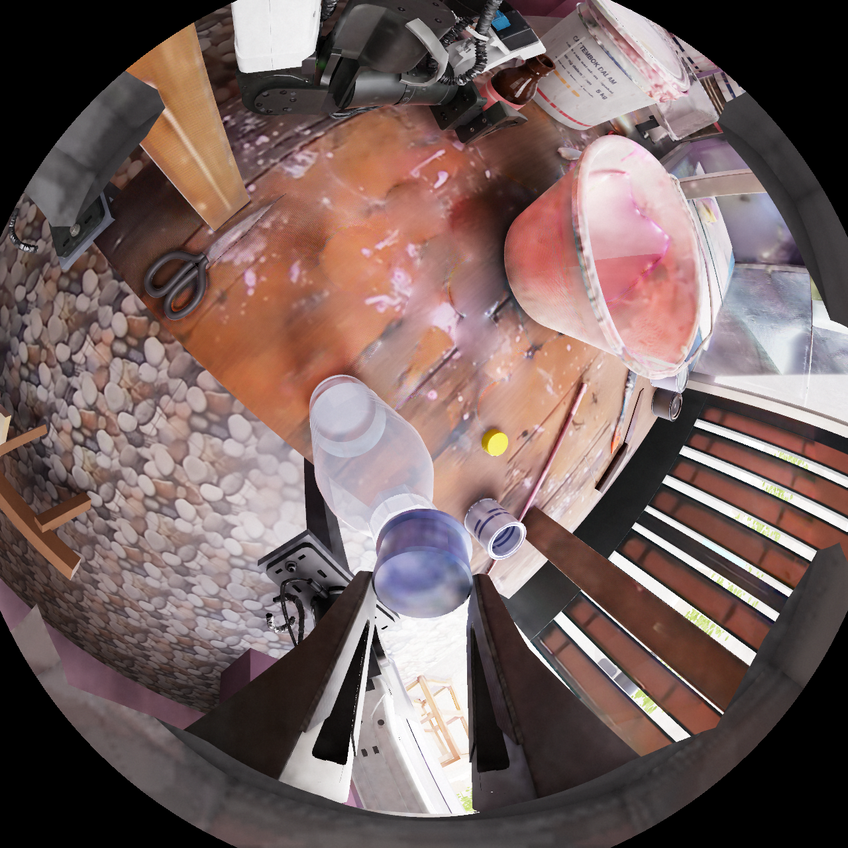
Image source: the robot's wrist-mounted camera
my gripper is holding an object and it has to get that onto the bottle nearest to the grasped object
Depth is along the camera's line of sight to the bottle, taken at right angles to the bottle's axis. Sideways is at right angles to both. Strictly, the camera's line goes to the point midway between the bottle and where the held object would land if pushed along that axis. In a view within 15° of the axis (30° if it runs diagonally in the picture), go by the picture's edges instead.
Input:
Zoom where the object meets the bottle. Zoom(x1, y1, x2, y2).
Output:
zoom(340, 490, 490, 640)
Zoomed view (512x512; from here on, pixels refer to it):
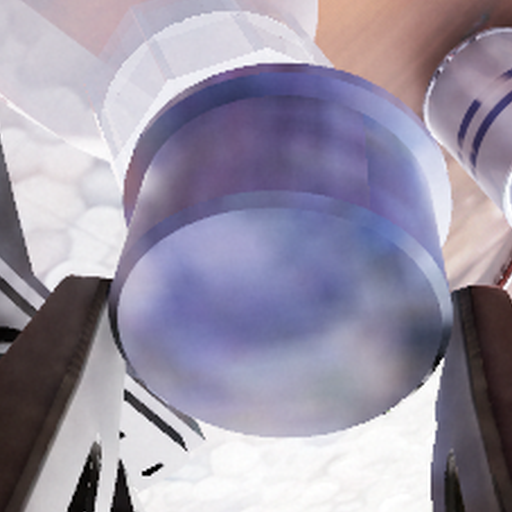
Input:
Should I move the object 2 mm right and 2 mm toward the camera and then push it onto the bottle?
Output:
No. That move goes the wrong way. Swing the object's tail end 19° right and 12° away from the camera, pivoting on its leading end. Move the object 2 mm left and 2 mm toward the camera. Then push it straight on.
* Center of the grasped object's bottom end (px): x=287, y=202
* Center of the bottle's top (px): x=241, y=160
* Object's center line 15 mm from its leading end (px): x=281, y=297
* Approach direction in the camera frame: [-0.35, -0.27, 0.90]
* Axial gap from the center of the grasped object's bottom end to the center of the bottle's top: 7 mm
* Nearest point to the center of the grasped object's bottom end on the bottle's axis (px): x=265, y=201
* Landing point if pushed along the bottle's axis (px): x=262, y=162
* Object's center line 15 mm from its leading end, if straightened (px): x=345, y=296
